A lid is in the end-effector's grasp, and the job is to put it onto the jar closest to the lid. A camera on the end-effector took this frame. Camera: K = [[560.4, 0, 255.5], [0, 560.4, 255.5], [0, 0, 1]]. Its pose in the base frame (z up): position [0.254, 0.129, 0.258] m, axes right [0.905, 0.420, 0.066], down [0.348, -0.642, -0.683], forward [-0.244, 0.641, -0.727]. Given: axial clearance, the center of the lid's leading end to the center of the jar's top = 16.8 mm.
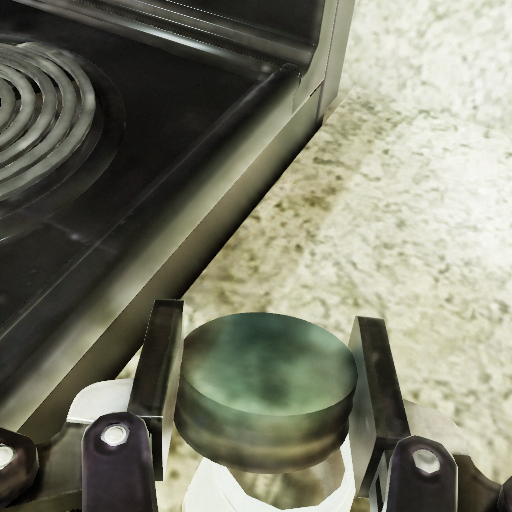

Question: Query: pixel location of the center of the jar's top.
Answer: x=287, y=441

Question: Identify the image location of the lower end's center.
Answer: x=261, y=408

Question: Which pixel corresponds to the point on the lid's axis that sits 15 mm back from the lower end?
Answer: x=267, y=357

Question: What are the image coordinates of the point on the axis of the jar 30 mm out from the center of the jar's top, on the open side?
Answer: x=300, y=384

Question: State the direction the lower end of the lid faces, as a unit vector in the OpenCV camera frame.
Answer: [-0.09, 0.92, 0.38]

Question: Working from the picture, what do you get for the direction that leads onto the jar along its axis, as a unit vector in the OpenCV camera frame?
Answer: [-0.07, 0.68, 0.73]

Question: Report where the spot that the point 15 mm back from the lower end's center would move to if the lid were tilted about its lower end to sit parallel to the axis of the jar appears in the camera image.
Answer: x=266, y=377

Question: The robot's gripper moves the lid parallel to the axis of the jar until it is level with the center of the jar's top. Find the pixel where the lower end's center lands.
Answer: x=256, y=438

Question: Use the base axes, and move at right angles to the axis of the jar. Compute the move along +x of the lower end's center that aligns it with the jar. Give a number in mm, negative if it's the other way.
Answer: 7.7

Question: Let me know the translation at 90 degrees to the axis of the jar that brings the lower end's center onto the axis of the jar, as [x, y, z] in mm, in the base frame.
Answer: [7.7, 3.0, 0.0]

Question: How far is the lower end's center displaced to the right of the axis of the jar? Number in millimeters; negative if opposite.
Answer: -8.2

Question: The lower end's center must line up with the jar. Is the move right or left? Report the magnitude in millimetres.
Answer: right, 8.2 mm

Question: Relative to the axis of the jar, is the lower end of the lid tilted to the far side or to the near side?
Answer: near side

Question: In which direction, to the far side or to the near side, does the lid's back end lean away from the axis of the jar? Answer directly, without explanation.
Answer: far side

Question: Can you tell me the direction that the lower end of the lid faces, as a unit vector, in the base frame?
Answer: [0.15, -0.39, -0.91]
